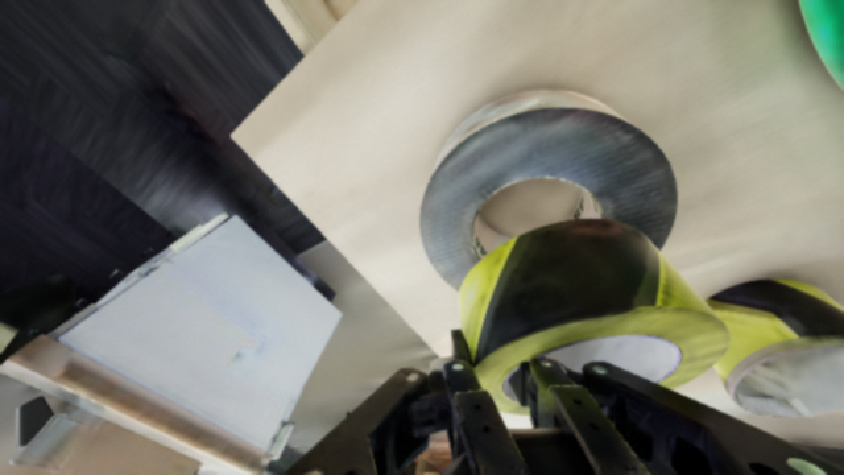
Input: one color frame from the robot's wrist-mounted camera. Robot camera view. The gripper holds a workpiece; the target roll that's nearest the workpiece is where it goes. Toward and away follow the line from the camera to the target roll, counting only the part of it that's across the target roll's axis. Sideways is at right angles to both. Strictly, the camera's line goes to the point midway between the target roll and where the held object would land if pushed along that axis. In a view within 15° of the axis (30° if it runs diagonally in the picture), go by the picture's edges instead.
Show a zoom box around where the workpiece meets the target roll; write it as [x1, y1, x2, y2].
[384, 0, 844, 460]
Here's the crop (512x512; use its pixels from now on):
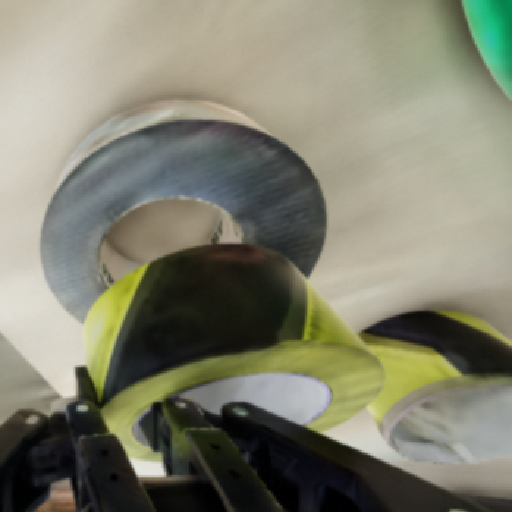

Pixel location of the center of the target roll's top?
(165, 261)

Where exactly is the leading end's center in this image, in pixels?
(186, 323)

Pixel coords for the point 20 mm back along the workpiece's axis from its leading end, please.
(201, 356)

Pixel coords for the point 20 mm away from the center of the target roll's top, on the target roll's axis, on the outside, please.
(169, 285)

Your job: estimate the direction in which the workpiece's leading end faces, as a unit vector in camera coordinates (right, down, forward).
[-0.02, -0.68, 0.74]

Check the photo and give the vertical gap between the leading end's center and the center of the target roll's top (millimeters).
15.2

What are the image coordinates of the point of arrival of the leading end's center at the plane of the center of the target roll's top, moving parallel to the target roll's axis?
(182, 304)

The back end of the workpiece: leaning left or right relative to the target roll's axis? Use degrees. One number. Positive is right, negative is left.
9

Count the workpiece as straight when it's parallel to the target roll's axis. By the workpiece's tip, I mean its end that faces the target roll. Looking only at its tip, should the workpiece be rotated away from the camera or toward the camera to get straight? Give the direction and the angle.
Away from the camera, 10°

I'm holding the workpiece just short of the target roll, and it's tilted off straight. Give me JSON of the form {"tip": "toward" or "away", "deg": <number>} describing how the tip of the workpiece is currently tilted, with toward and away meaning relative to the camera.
{"tip": "toward", "deg": 10}

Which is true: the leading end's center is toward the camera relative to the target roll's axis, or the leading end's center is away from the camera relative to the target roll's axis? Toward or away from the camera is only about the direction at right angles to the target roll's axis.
away

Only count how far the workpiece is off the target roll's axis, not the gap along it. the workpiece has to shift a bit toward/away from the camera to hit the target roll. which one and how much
toward, 32.5 mm
